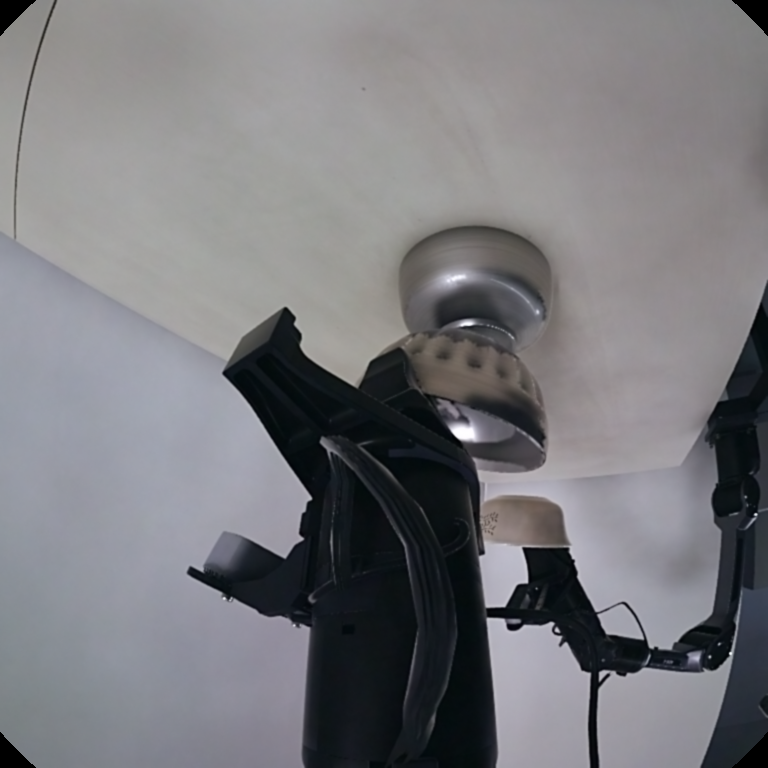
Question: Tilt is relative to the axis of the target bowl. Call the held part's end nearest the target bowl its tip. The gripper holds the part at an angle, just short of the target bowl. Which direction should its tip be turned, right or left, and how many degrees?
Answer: Left, 13 degrees
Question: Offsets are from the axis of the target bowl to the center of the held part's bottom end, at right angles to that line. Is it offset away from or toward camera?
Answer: Toward
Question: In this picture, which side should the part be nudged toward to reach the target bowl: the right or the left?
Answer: It should be nudged toward the right.
